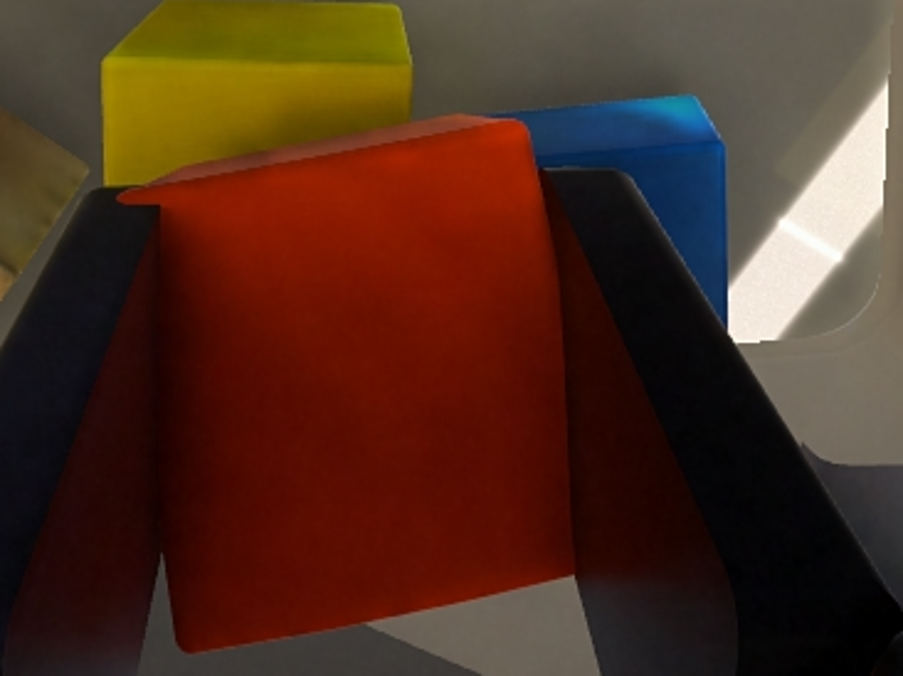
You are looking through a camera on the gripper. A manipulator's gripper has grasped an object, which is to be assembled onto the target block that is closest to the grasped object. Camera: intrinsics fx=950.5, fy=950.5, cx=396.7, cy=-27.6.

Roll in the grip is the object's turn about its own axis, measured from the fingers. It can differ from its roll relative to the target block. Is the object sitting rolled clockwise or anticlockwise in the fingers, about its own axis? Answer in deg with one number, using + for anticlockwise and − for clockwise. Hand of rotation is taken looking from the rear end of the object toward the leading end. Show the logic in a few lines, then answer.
Across its leading end, its midline runs from (199, 327) to (497, 267)
Square in the fingers, that would run from (197, 300) to (500, 293)
So it's rolled about 10° anticlockwise
So: 10

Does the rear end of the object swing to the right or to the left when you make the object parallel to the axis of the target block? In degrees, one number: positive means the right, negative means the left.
3

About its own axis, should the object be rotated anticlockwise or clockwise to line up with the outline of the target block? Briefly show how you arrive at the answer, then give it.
Across its leading end, its midline runs from (199, 327) to (497, 267)
Matched to the target block, that would run from (198, 293) to (500, 301)
So it's rolled about 12° anticlockwise
So: Clockwise

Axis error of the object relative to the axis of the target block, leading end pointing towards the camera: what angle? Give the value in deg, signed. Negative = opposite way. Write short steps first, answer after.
If it were straight, the object would be seen about 31° from end-on
It's seen about 10° from end-on
Its rear end leans 31 - 10 = 21° nearer to the camera, so its leading end points further from the camera
So: -21

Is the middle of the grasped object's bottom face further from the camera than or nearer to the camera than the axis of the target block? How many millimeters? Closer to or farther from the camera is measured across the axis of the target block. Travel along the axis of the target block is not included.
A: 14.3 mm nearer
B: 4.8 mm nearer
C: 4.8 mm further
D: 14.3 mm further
C

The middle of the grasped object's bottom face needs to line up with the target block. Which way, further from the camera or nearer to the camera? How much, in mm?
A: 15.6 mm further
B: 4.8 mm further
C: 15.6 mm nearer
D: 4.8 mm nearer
D
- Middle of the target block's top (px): (255, 204)
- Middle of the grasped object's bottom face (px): (350, 297)
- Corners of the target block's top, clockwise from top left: (97, 58), (414, 68), (400, 339), (104, 334)
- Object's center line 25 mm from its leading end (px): (344, 363)
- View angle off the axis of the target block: 27 degrees
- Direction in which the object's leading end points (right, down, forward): [-0.03, 0.15, 0.99]
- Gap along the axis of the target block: 7.3 mm
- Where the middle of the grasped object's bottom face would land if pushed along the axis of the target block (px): (351, 258)
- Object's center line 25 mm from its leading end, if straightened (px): (346, 494)
